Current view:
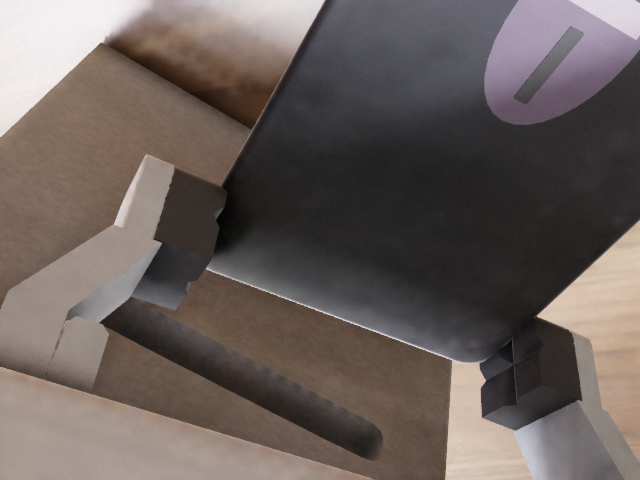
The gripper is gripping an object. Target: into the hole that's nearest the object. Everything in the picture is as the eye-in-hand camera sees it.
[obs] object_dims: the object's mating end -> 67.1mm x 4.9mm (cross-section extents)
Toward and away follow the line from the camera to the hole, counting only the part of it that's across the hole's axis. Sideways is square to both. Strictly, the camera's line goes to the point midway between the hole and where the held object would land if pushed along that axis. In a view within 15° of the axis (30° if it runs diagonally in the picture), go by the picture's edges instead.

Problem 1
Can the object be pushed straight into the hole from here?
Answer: No. Turn the object 11° clockwise, as seen from its back end. Shift the object 9 mm left and 8 mm toward the camera. Then guide it straight in.

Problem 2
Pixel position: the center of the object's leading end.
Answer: [340, 315]

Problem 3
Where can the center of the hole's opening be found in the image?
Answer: [237, 373]

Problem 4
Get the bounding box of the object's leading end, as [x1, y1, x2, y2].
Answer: [192, 253, 470, 370]

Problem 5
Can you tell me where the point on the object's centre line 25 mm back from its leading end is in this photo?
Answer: [408, 231]

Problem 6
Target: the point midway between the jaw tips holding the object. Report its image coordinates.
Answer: [369, 264]

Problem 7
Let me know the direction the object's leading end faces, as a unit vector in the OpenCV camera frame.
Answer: [-0.47, 0.66, 0.59]

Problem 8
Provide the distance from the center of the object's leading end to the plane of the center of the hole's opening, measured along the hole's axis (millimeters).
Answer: 23

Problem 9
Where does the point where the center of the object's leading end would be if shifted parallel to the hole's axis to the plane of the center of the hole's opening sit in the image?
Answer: [287, 376]
